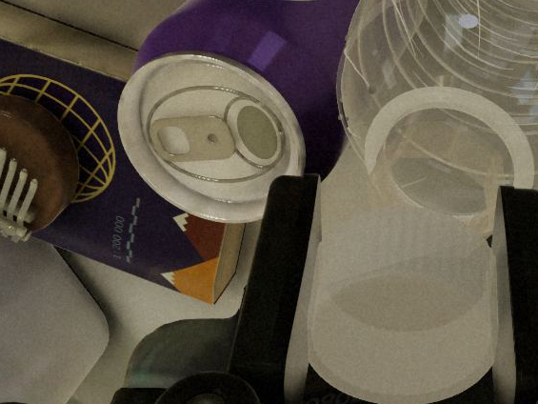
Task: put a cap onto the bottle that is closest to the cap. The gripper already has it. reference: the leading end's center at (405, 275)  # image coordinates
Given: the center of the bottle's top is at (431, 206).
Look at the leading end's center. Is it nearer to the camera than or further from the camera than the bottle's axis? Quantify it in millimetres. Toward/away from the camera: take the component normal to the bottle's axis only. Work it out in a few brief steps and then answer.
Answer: Leading end at (405, 275), bottle at (431, 206)
Gap along the axis ≈ 18.2 mm
Pushed straight on, it lands at (433, 206)
Its miss has a component of 0.7 px nearer to the camera
Scale that way ≈ 4.58 px/mm
Offset = 0.7 / 4.58 = 0.2 mm
Final answer: 0.2 mm nearer
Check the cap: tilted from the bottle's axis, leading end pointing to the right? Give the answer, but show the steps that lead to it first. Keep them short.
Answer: Leading end at (405, 275)
10 mm back along its center line: (401, 326)
If it were straight, that would be at (386, 320)
The difference has a component of 16.4 px to the right
At about 6.88 px/mm, that's 16.4 / 6.88 = 2.4 mm
Its back end leans asin(2.4 / 10) = 14° that way, so its leading end points to the left
Final answer: no
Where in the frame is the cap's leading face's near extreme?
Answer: (433, 208)
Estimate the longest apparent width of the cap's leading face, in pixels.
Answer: 189
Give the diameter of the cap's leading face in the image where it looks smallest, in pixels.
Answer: 133
